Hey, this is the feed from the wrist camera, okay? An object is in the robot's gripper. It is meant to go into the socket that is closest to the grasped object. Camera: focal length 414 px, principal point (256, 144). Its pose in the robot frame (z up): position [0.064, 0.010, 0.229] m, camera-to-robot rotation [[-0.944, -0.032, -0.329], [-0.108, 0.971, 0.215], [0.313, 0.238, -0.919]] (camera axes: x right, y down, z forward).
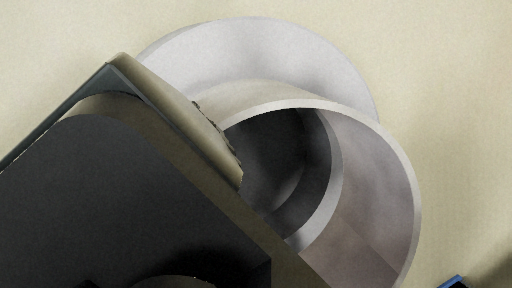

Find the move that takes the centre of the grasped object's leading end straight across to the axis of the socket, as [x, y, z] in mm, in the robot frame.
[-12.1, 5.4, 0.0]
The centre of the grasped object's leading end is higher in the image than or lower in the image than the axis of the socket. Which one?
higher
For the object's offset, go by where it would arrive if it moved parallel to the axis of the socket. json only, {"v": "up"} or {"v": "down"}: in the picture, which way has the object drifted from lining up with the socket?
{"v": "up"}
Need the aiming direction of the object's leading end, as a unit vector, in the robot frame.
[-0.07, -0.02, -1.00]
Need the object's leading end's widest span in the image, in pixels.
210 px
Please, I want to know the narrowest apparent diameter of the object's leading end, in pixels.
191 px
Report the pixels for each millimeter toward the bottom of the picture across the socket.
2.0
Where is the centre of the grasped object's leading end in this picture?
(252, 183)
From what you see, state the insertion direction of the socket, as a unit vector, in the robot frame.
[0.00, 0.00, -1.00]
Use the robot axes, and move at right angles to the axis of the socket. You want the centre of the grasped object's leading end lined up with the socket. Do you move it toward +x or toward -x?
-x
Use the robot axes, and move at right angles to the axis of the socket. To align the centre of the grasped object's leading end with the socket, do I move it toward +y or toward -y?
+y
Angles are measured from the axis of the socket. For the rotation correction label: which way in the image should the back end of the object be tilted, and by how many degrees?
Right, 4.2°
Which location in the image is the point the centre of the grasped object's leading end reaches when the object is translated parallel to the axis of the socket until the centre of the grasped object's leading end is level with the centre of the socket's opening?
(230, 160)
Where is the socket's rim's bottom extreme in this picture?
(254, 250)
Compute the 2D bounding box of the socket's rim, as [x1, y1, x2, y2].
[166, 85, 331, 251]
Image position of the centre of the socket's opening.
(254, 172)
